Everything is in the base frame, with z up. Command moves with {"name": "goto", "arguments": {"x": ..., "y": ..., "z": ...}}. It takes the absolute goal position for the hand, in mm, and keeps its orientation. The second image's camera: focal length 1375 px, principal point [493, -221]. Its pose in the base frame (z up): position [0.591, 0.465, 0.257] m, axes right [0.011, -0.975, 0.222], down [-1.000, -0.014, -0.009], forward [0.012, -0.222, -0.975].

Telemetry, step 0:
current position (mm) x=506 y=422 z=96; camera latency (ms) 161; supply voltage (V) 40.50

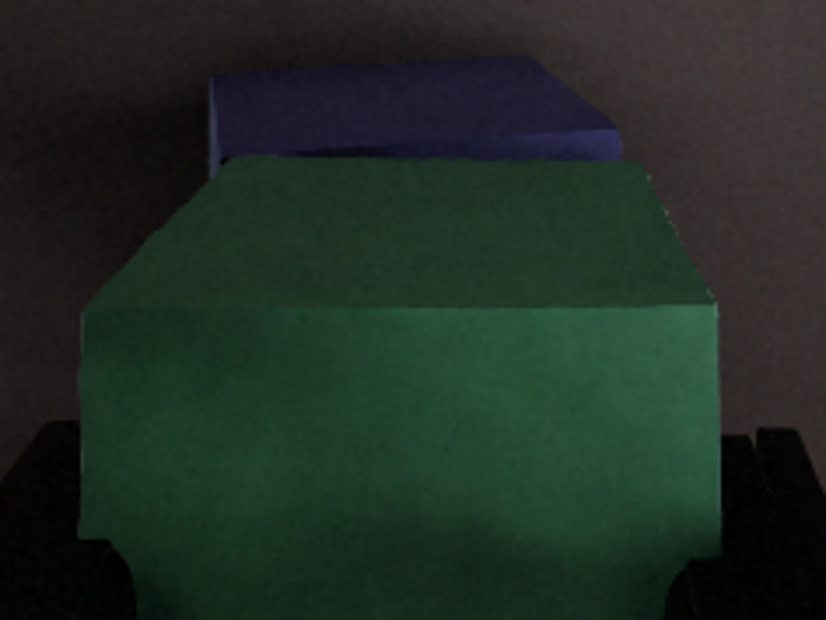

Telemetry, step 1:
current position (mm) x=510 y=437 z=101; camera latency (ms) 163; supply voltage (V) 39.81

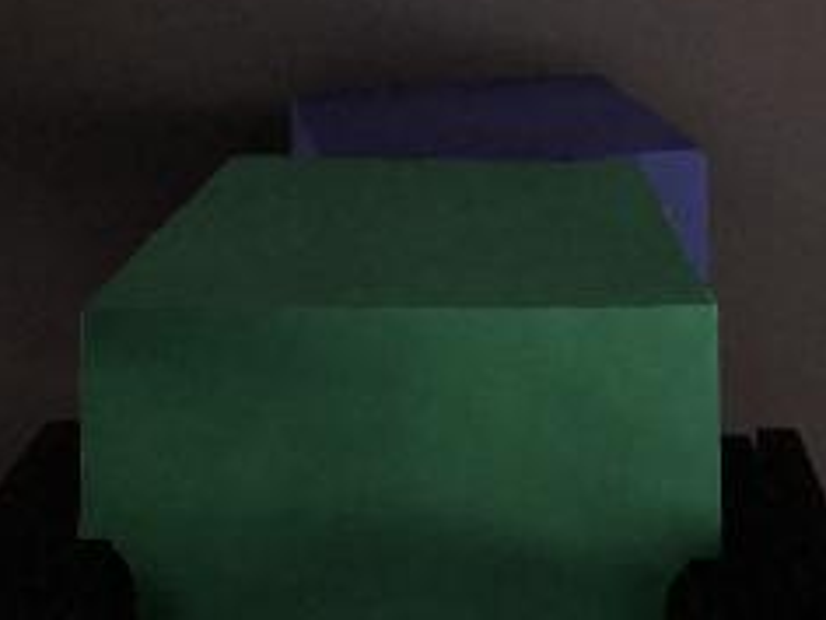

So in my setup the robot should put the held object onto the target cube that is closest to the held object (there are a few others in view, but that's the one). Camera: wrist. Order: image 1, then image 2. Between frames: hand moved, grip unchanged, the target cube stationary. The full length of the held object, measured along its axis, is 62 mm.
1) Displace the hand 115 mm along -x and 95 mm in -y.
{"name": "goto", "arguments": {"x": 395, "y": 342, "z": 101}}
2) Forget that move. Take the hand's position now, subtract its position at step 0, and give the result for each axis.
x=4 y=15 z=5
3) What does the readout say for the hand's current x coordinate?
510
